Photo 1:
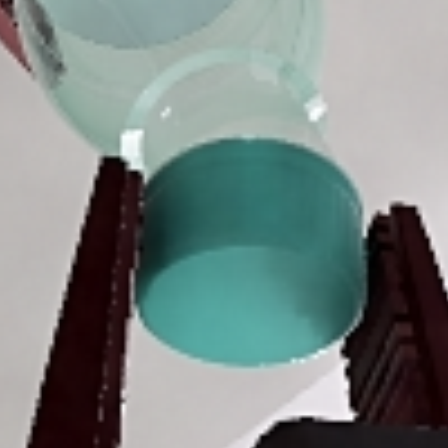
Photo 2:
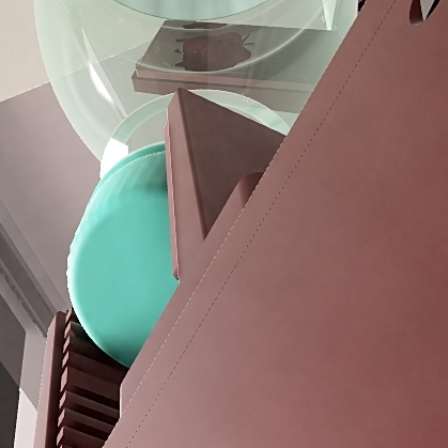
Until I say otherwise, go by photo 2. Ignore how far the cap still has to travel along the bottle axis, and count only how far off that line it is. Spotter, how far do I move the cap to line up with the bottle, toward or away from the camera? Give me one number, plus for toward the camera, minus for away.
-1 mm
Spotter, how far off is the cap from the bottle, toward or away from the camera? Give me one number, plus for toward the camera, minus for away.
+1 mm
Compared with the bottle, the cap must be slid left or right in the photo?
Right
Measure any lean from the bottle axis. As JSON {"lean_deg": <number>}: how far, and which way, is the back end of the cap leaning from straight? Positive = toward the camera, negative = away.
{"lean_deg": 17}
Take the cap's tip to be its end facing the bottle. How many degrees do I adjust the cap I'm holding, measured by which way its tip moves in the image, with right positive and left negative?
-8°
